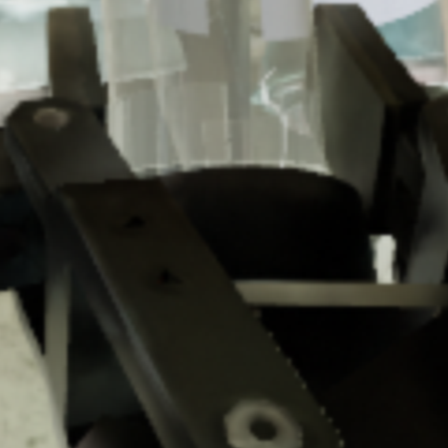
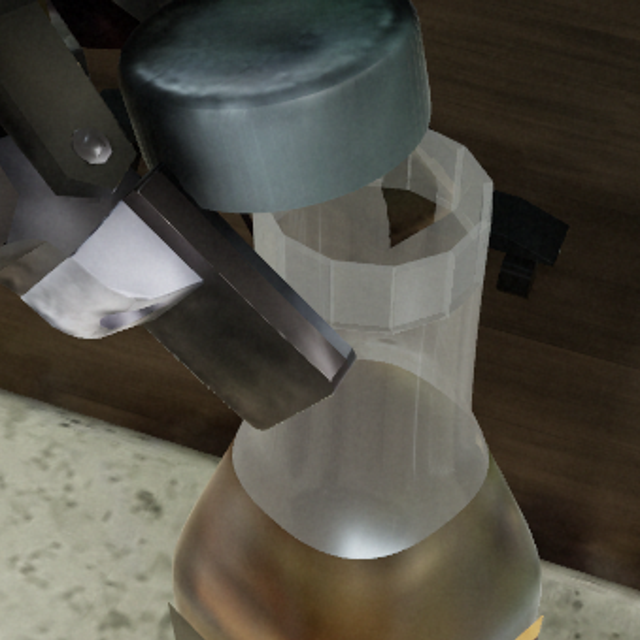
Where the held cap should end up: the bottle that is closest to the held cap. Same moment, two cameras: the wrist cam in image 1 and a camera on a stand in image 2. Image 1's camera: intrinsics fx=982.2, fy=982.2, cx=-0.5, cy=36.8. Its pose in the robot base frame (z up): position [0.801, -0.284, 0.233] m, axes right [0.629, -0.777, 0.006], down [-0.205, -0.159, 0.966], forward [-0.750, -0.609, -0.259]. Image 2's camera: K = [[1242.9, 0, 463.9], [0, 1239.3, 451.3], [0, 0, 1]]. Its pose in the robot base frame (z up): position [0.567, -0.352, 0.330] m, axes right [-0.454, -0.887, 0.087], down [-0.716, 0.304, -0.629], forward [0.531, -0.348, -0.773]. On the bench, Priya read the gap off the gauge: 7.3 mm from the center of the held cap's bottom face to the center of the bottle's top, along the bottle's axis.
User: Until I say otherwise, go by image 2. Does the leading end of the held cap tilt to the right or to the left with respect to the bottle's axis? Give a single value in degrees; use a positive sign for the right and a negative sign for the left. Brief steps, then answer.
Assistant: Leading end at [288, 130]
10 mm back along its center line: [272, 66]
If it were straight, that would be at [287, 69]
The difference has a component of 15.0 px to the left
At about 7.43 px/mm, that's 15.0 / 7.43 = 2.0 mm
Its back end leans asin(2.0 / 10) = 12° that way, so its leading end points to the right
=> 12

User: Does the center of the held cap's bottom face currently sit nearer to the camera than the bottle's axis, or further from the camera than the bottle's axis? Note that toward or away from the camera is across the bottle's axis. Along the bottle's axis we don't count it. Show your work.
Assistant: Image 2: leading end at [288, 130], bottle at [374, 190]
Image 1: leading end at [222, 212], bottle at [216, 175]
Let g be the gap along the axis, d the offset away from image 2's camera, and s the offset to the right in image 2
s ≈ -12.3 mm
In image 2 it looks 7.7 mm out along the axis: 0.78 g + 0.63 d + 0.03 s = 7.7
In image 1 it looks 0.5 mm across the axis (right is positive): 0.97 d + 0.26 s = 0.5
Solving: g = 7.3 mm, d = 3.8 mm
=> further

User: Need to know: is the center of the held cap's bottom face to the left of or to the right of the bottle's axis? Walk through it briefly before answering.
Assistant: Leading end at [288, 130], bottle at [374, 190]
Gap along the axis ≈ 7.3 mm
Pushed straight on, it lands at [289, 171]
Its miss has a component of 84.8 px to the left
Scale that way ≈ 6.89 px/mm
Offset = 84.8 / 6.89 = 12.3 mm
=> left

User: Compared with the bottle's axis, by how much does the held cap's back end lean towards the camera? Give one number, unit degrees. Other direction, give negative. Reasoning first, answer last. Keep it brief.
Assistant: Leading end at [288, 130]
10 mm back along its center line: [272, 66]
If it were straight, that would be at [287, 69]
The difference has a component of 4.1 px further from the camera
At about 4.29 px/mm, that's 4.1 / 4.29 = 1.0 mm
Its back end leans asin(1.0 / 10) = 6° that way, so its leading end points nearer to the camera
=> -6
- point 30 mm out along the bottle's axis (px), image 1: [228, 364]
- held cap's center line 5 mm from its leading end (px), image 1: [225, 245]
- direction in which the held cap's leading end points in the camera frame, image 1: [0.00, -0.88, 0.47]
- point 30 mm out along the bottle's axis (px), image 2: [381, 4]
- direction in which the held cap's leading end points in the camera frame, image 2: [0.12, 0.69, 0.71]
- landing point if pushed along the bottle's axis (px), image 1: [219, 165]
